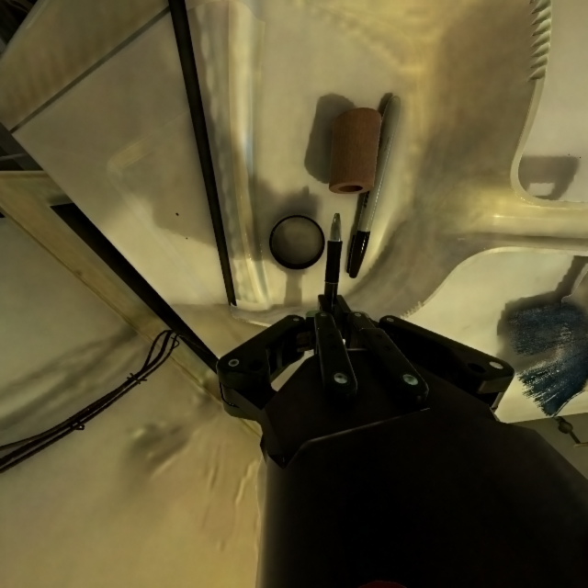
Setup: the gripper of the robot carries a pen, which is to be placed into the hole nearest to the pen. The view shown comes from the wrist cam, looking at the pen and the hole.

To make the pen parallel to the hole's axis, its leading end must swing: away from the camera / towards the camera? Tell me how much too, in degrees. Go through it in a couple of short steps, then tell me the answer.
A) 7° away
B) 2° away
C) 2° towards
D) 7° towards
If it were straight, the pen would be seen about 82° from end-on
It's seen about 89° from end-on
Its rear end leans 89 - 82 = 7° away from the camera, so its leading end points towards the camera
Answer: A
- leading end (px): [337, 213]
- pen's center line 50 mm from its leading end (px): [332, 279]
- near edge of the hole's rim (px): [351, 185]
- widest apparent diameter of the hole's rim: 25 px
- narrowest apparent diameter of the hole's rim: 7 px
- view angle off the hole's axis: 76°
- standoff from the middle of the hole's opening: 17.1 mm
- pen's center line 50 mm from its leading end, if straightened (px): [331, 281]
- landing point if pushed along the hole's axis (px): [339, 186]
